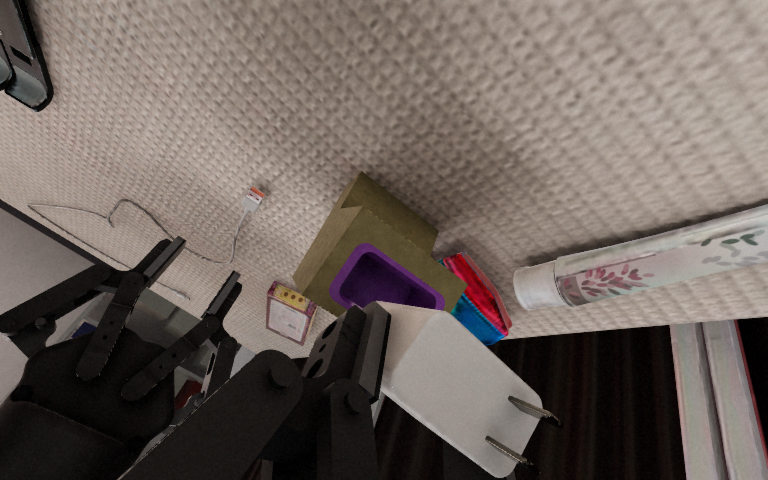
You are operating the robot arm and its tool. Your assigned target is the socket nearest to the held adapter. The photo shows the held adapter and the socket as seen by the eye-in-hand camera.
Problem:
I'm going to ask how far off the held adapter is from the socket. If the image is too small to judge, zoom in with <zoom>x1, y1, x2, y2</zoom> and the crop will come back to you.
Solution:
<zoom>230, 110, 600, 480</zoom>
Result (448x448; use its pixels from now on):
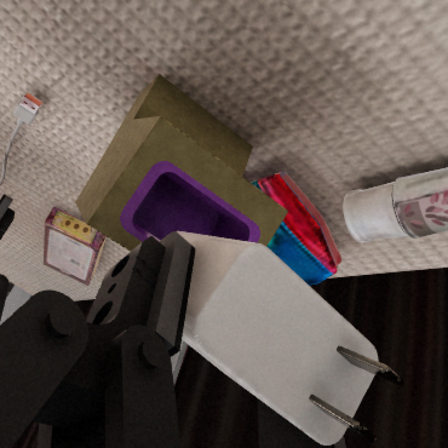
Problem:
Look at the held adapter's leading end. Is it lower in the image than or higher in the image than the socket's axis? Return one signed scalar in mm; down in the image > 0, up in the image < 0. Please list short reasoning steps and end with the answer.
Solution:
Leading end at [204, 303], socket at [193, 226]
Gap along the axis ≈ 49.0 mm
Pushed straight in, it lands at [165, 262]
Its miss has a component of 33.6 px down in the image
Scale that way ≈ 2.32 px/mm
Offset = 33.6 / 2.32 = 14.5 mm
Answer: 14.5
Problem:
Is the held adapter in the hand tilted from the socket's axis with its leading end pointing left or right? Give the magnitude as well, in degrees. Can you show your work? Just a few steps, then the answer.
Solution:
Leading end at [204, 303]
50 mm back along its center line: [296, 347]
If it were straight, that would be at [281, 381]
The difference has a component of 17.1 px right
At about 4.03 px/mm, that's 17.1 / 4.03 = 4.2 mm
Its rear end leans asin(4.2 / 50) = 5° that way, so its leading end points left
Answer: left, 5°
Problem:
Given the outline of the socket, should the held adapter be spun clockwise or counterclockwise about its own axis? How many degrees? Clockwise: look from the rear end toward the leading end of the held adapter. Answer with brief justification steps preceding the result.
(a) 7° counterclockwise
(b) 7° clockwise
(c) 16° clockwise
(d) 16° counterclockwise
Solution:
Across its leading end, its midline runs from [180, 338] to [227, 269]
Matched to the socket, that would run from [184, 340] to [223, 267]
So it's rolled about 7° clockwise
Answer: a
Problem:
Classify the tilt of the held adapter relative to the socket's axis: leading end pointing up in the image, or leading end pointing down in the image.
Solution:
down
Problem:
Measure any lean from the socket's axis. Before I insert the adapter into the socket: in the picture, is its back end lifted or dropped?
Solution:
Lifted
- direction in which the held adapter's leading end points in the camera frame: [-0.38, 0.09, 0.92]
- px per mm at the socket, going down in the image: 2.3
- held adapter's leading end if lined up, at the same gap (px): [240, 255]
